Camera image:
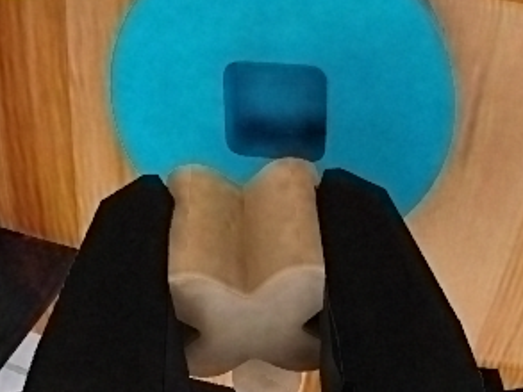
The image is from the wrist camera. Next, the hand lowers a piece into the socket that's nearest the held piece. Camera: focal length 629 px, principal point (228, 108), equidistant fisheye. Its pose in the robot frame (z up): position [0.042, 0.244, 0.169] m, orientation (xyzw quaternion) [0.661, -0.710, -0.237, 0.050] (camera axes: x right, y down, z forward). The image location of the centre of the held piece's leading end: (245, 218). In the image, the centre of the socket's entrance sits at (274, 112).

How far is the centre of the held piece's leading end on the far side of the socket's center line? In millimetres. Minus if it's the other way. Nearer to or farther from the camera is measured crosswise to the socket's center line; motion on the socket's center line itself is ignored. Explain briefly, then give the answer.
Leading end at (245, 218), socket at (274, 112)
Gap along the axis ≈ 52.6 mm
Pushed straight in, it lands at (291, 102)
Its miss has a component of 16.2 px towards the camera
Scale that way ≈ 3.57 px/mm
Offset = 16.2 / 3.57 = 4.5 mm
=> -4.5
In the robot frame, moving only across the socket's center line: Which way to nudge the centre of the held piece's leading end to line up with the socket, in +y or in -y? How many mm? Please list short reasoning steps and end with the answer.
Move right ≈ -2.8 mm, along [-0.43, -0.90, 0.00]
Move away from the camera ≈ 4.5 mm, along [-0.90, 0.43, 0.00]
y: -2.8 × -0.9 + 4.5 × 0.43 = 4.5 mm
=> +y, 4.5 mm
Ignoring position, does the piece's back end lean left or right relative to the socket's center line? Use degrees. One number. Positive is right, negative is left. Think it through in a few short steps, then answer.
Leading end at (245, 218)
20 mm back along its center line: (249, 305)
If it were straight, that would be at (215, 290)
The difference has a component of 37.3 px right
At about 6.53 px/mm, that's 37.3 / 6.53 = 5.7 mm
Its back end leans asin(5.7 / 20) = 17° that way, so its leading end points left
=> 17
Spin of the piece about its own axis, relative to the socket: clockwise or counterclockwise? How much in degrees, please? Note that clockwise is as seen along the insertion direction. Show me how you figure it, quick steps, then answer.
Across its leading end, its midline runs from (172, 223) to (317, 212)
Matched to the socket, that would run from (172, 221) to (317, 214)
So it's rolled about 2° counterclockwise
=> counterclockwise, 2°
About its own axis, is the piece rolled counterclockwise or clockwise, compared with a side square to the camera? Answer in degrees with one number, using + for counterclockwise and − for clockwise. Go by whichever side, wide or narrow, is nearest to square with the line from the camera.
2
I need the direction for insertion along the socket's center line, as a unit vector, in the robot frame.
[0.00, 0.00, -1.00]
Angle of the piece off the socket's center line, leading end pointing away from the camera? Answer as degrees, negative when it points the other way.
-3
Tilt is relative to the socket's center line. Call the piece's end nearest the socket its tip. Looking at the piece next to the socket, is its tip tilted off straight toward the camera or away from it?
Its tip is tilted off toward the camera.
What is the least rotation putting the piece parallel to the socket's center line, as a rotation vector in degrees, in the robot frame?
[-14, 10, 0]
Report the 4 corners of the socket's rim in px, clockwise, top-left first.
(222, 60), (327, 65), (324, 163), (226, 155)
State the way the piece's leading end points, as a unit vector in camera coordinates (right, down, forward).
[-0.01, -0.54, 0.84]
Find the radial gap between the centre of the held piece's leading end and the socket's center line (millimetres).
5.4 mm
